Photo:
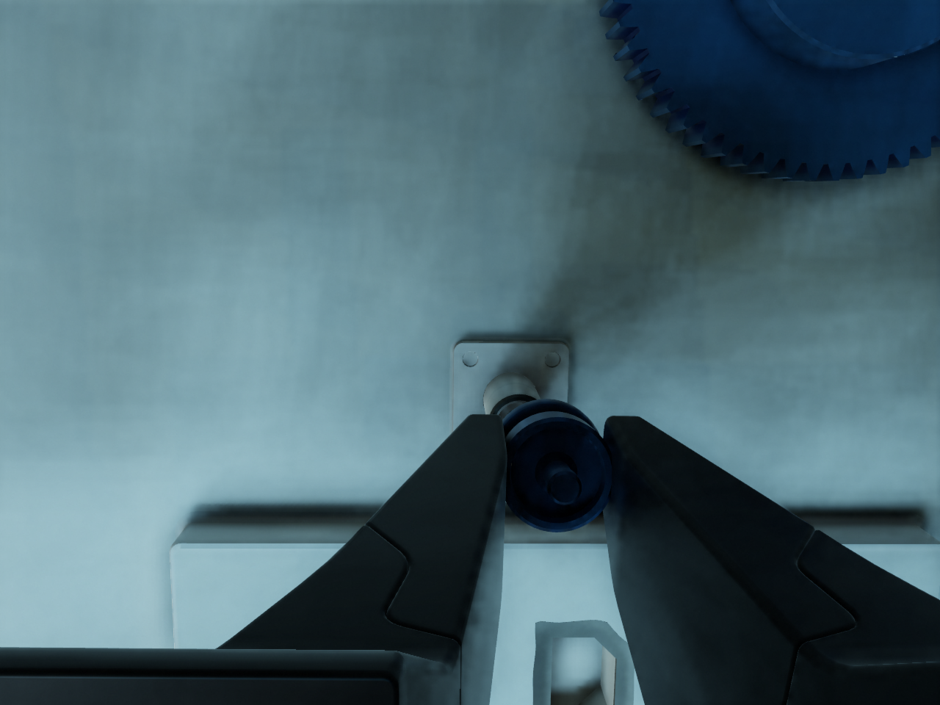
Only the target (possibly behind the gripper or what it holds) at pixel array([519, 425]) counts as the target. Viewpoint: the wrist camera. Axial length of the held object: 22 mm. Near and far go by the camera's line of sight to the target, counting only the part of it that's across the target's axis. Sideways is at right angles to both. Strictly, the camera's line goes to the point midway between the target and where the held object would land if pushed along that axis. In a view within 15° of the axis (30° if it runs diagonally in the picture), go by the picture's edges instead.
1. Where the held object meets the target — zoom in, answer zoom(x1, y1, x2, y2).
zoom(400, 310, 660, 570)
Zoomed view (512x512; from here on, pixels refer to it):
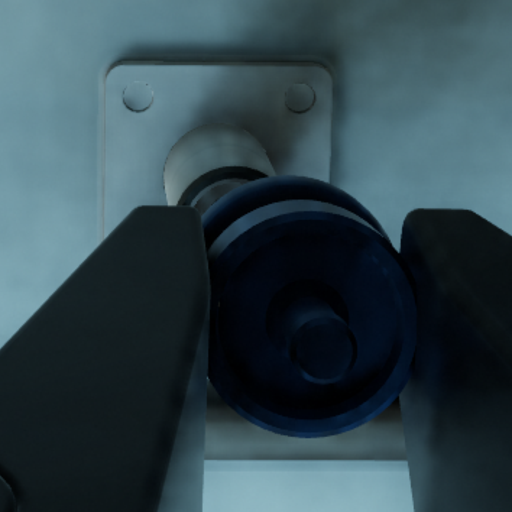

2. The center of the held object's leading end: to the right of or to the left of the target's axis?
right

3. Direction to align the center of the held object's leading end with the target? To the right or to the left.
left

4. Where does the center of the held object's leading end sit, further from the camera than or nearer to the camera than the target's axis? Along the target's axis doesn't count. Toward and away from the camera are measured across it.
further

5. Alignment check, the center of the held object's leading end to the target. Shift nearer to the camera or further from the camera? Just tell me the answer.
nearer

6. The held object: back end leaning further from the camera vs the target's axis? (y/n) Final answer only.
no

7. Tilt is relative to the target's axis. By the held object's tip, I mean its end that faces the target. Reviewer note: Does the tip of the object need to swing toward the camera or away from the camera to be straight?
The tip needs to swing 7° toward the camera.

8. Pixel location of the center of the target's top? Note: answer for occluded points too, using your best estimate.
(234, 227)

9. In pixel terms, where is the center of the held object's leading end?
(286, 282)

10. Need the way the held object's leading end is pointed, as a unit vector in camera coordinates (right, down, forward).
[-0.01, -0.05, 1.00]

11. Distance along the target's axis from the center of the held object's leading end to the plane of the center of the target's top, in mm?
2 mm

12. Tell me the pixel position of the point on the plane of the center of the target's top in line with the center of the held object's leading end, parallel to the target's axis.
(282, 273)

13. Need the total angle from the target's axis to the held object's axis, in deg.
7°
